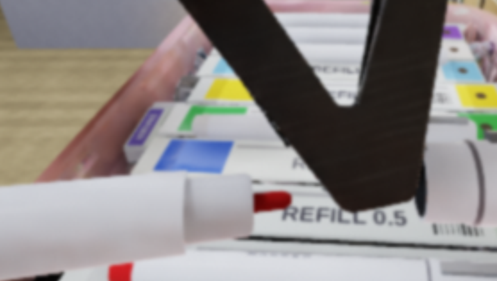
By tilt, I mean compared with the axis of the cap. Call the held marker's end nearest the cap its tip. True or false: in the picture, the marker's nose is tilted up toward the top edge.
True
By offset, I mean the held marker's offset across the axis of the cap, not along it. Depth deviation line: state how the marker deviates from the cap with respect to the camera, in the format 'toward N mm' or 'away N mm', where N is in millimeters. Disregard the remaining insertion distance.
away 4.2 mm
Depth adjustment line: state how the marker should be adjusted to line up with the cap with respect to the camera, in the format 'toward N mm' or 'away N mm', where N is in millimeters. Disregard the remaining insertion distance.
toward 4.2 mm
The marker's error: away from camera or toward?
Away from the camera.
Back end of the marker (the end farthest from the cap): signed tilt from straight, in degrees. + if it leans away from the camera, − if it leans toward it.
-14°
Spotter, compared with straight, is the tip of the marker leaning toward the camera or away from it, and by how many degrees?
Away from the camera, 14°
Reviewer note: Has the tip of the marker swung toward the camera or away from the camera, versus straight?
The tip has swung 14° away from the camera.
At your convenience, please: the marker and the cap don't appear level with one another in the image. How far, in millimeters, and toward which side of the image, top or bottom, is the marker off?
Toward the bottom, 3.0 mm
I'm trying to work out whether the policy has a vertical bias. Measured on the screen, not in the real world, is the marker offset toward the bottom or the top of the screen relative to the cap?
Bottom
